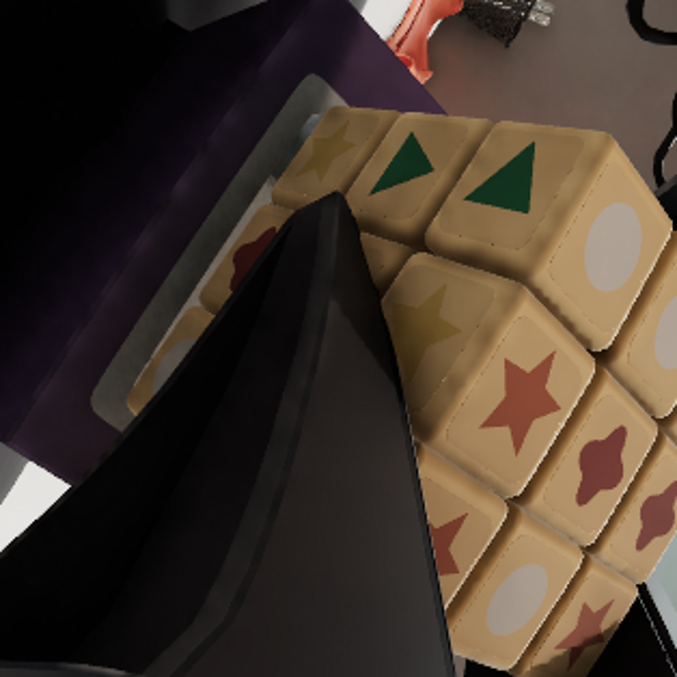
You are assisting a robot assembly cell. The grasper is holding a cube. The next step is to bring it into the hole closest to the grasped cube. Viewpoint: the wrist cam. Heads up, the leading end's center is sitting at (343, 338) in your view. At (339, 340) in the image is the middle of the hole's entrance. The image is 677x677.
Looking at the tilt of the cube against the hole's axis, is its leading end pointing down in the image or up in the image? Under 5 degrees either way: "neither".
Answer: up
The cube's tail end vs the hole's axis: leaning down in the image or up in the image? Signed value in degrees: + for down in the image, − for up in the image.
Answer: +10.0
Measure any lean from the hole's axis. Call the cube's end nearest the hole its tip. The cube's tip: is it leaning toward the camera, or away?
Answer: away
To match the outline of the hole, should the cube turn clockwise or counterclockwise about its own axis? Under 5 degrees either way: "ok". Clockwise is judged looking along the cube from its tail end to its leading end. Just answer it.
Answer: ok
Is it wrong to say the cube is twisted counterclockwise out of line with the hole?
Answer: No
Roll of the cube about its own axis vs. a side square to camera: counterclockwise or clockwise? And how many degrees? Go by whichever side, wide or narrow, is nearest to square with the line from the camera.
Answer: clockwise, 8.3 degrees
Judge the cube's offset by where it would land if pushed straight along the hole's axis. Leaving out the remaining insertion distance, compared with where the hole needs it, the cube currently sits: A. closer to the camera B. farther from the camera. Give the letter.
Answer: A
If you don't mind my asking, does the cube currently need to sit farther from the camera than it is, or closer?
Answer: farther
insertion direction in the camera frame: [-0.60, -0.01, 0.80]
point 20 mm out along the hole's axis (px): (413, 354)
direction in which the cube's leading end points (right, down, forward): [-0.52, -0.17, 0.84]
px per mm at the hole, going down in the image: 5.5
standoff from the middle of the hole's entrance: 7.1 mm
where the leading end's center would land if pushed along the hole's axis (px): (319, 333)
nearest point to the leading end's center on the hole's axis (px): (364, 345)
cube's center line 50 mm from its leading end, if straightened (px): (581, 379)
